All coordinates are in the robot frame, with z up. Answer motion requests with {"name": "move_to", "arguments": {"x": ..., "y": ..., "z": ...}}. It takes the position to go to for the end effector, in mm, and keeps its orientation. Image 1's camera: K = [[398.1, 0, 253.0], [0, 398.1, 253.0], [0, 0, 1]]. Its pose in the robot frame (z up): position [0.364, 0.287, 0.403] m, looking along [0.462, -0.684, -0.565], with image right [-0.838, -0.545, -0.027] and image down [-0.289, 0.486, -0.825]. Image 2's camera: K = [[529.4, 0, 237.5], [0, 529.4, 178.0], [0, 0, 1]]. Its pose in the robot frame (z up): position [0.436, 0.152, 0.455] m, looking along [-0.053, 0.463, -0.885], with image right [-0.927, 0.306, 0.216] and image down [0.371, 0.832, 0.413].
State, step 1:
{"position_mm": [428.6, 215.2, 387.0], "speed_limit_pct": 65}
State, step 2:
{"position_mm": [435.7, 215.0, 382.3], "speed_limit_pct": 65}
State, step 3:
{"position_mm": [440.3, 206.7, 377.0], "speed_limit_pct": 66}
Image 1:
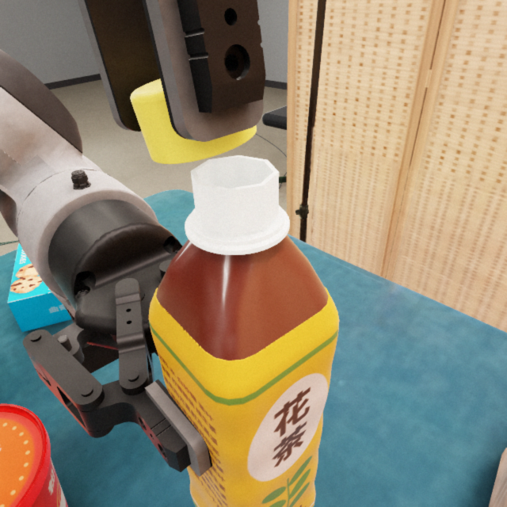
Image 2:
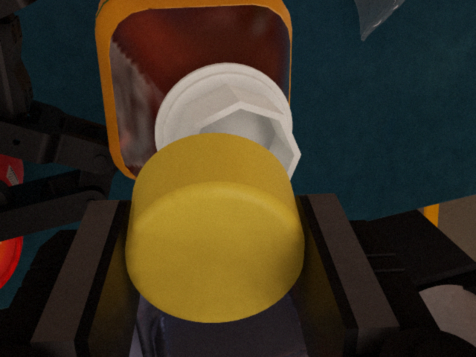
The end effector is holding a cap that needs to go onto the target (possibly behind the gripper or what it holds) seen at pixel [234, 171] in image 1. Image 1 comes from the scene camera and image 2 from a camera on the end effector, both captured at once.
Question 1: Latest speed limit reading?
66%

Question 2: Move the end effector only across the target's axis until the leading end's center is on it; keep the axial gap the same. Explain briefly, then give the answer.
Now at [440.3, 206.7, 377.0]
Move by [-8.6, -2.2, 0.0]
x: 440.3 - 8.6 = 431.7
y: 206.7 - 2.2 = 204.5
z: 377.0 + 0.0 = 377.0
So: {"name": "move_to", "arguments": {"x": 431.7, "y": 204.5, "z": 377.0}}

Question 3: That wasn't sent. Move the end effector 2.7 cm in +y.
{"name": "move_to", "arguments": {"x": 440.3, "y": 233.7, "z": 377.0}}
